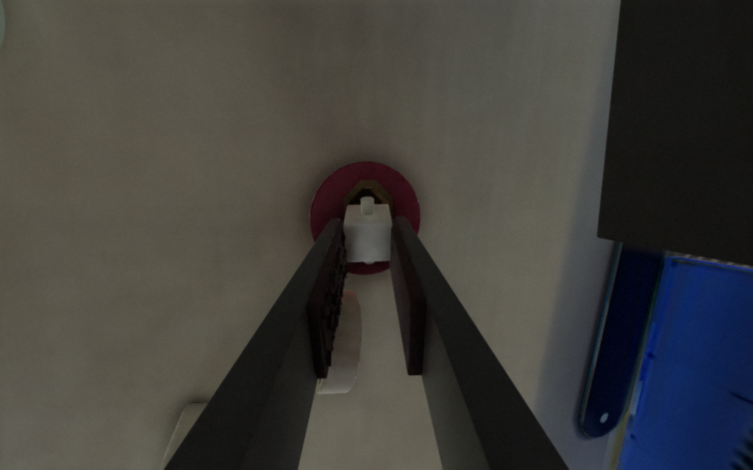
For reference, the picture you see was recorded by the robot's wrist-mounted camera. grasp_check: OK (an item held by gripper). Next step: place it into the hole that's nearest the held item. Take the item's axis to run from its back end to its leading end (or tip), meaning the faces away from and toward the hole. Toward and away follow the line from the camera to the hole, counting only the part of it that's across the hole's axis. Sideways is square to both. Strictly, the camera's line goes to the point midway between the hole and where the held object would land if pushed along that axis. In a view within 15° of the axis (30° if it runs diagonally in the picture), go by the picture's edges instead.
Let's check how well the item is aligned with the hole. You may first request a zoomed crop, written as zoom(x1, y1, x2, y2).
zoom(300, 170, 430, 300)
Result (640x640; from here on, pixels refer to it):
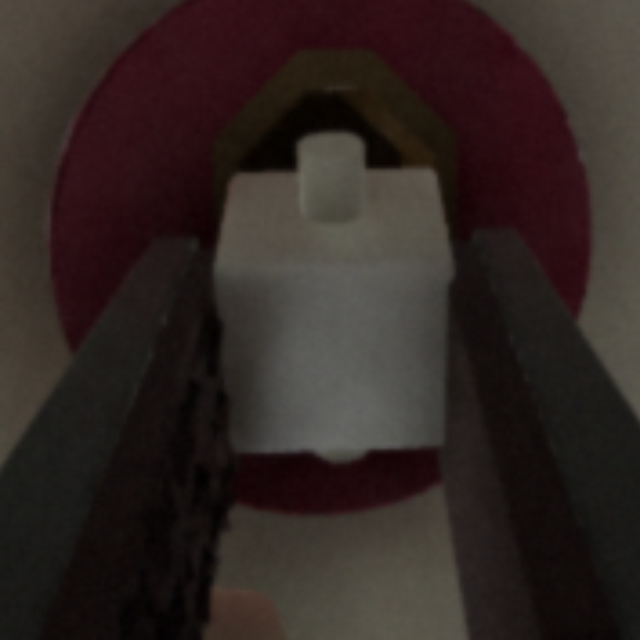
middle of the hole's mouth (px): (340, 249)
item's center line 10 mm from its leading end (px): (336, 314)
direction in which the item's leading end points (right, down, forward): [-0.03, -0.51, 0.86]
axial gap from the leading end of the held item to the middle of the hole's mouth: 7 mm
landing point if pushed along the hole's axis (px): (317, 248)

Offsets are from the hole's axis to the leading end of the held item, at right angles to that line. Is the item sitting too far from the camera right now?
No

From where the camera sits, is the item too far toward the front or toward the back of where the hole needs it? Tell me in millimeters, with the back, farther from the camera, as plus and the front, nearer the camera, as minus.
-2 mm

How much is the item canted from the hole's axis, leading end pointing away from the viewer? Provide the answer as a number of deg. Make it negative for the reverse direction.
5

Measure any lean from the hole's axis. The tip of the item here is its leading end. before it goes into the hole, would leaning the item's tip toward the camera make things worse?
no

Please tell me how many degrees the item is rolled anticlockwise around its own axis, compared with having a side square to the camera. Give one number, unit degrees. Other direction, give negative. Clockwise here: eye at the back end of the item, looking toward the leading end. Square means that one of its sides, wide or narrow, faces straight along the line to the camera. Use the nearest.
1
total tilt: 25 deg
